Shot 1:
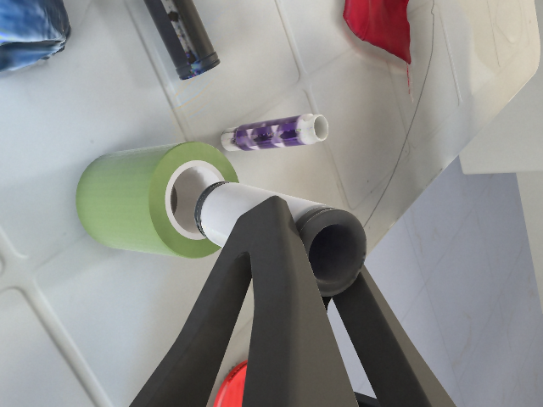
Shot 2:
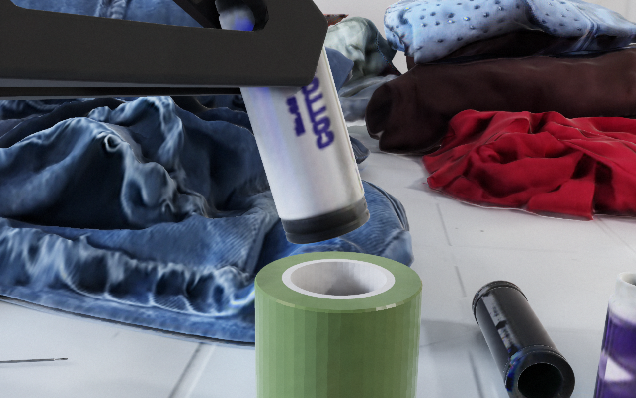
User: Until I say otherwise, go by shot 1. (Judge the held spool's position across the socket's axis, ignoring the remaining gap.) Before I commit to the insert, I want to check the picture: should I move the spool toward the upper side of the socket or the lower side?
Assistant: Move it toward the upper side in the picture.

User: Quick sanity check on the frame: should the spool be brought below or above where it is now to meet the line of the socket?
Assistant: Above

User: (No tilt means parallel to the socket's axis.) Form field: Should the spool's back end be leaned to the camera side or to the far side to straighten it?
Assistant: The back end should be leaned 14° to the far side.

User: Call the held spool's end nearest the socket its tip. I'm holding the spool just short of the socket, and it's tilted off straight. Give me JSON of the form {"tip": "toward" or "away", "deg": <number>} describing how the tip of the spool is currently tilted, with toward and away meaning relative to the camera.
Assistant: {"tip": "away", "deg": 14}

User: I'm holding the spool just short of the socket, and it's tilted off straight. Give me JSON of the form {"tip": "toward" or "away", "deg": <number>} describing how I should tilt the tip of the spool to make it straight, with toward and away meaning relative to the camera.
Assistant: {"tip": "toward", "deg": 14}

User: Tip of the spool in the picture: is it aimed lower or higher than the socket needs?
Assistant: higher
